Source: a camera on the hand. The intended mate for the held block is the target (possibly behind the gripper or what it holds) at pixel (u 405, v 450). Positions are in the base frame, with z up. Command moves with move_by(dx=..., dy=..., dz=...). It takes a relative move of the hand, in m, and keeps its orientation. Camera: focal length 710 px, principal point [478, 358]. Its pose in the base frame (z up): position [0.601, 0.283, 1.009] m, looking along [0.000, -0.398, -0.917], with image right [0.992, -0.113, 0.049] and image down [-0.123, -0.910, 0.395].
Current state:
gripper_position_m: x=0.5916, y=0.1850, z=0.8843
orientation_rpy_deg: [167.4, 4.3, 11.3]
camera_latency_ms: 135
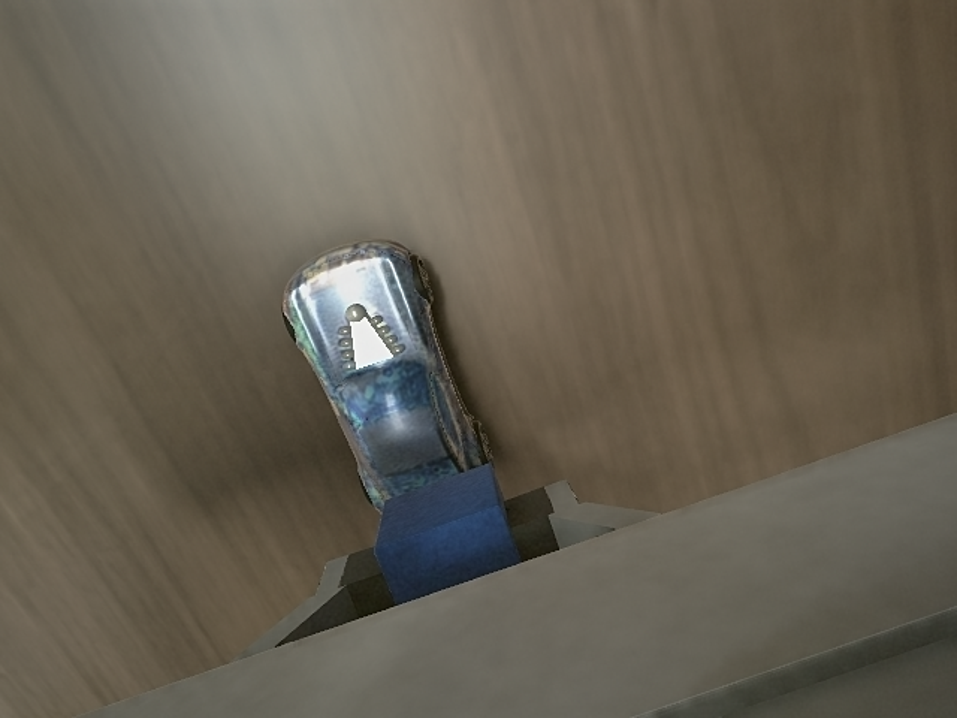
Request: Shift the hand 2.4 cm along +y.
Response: move_by(dx=0.0000, dy=0.0240, dz=0.0000)
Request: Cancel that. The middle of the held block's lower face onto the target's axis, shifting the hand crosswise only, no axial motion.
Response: move_by(dx=-0.0100, dy=0.0131, dz=0.0000)
